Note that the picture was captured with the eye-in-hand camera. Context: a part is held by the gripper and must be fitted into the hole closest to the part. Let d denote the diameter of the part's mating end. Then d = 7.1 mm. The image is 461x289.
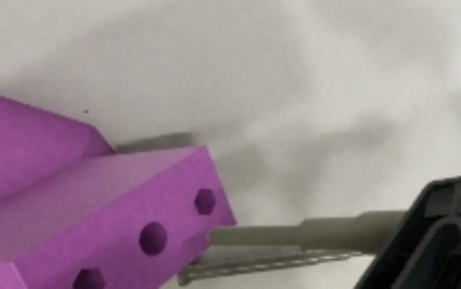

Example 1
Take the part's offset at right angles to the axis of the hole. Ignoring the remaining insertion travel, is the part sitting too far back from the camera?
No.

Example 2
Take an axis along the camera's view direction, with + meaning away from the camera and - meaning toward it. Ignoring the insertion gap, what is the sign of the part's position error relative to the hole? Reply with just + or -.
-
